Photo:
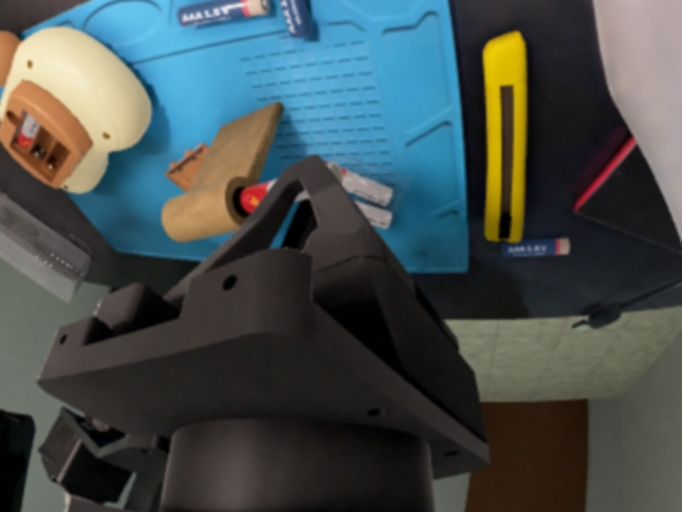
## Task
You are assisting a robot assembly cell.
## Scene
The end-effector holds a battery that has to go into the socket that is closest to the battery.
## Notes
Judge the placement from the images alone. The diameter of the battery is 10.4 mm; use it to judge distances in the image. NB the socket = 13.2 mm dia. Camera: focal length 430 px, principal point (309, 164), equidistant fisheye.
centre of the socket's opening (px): (243, 202)
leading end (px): (247, 201)
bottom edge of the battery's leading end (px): (250, 213)
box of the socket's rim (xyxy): [232, 186, 254, 217]
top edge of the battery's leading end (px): (243, 189)
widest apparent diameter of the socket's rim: 32 px
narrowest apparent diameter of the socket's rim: 21 px
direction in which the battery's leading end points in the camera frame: [-0.81, 0.26, 0.53]
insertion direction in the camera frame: [-0.81, 0.25, 0.53]

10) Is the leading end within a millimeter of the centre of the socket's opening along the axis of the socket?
yes
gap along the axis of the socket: 0.2 mm
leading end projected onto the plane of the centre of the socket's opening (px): (246, 201)

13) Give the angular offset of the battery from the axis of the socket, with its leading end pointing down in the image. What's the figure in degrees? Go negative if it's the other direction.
0
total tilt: 0°
